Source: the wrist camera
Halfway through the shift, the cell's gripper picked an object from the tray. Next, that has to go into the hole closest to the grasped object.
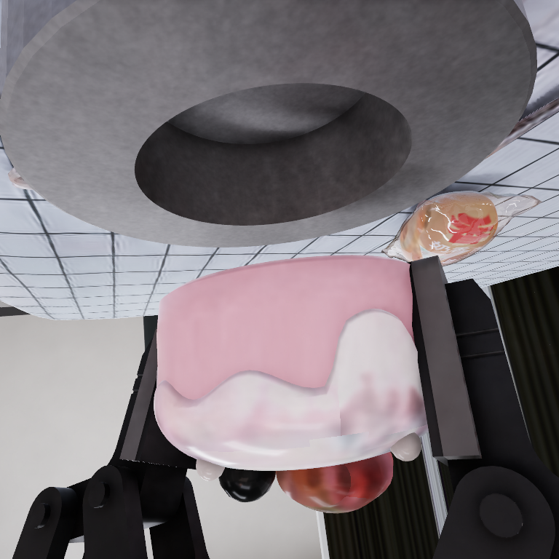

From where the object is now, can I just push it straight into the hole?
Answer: Not yet. Shift the object 3 mm nearer to the camera. Then push it straight in.
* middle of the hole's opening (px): (275, 176)
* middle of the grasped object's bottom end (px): (290, 288)
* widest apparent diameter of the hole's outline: 279 px
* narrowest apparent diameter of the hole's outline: 137 px
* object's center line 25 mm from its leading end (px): (302, 391)
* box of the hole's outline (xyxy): [134, 83, 411, 225]
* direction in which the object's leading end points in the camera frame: [-0.11, -0.97, 0.22]
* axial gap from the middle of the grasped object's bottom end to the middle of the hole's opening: 29 mm
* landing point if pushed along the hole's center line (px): (276, 182)
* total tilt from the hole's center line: 1°
